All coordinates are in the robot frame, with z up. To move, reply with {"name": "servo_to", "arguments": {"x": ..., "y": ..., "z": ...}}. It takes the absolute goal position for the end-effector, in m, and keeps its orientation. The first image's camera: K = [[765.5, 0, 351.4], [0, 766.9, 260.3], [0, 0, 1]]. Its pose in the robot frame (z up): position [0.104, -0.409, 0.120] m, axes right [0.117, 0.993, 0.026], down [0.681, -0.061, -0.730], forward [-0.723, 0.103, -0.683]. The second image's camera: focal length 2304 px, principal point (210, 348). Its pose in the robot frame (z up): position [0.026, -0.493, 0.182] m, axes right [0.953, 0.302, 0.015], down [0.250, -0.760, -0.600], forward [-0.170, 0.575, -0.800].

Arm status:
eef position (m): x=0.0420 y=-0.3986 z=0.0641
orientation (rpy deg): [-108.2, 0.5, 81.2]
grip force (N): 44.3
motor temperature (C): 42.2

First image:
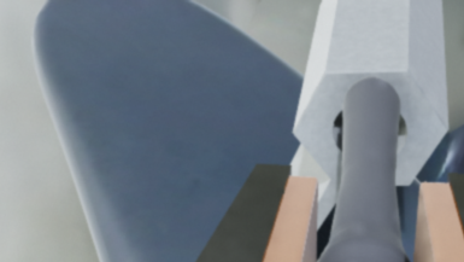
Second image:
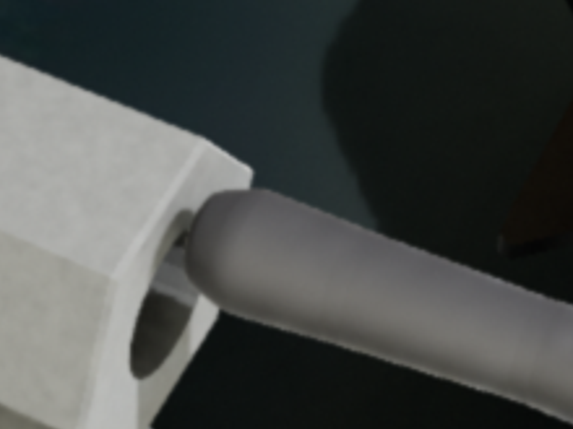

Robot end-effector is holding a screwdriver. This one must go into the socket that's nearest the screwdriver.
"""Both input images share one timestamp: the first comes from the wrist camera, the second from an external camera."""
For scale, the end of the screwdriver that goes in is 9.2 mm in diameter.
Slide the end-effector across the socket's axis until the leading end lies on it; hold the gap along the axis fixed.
{"name": "servo_to", "arguments": {"x": 0.0420, "y": -0.3987, "z": 0.0552}}
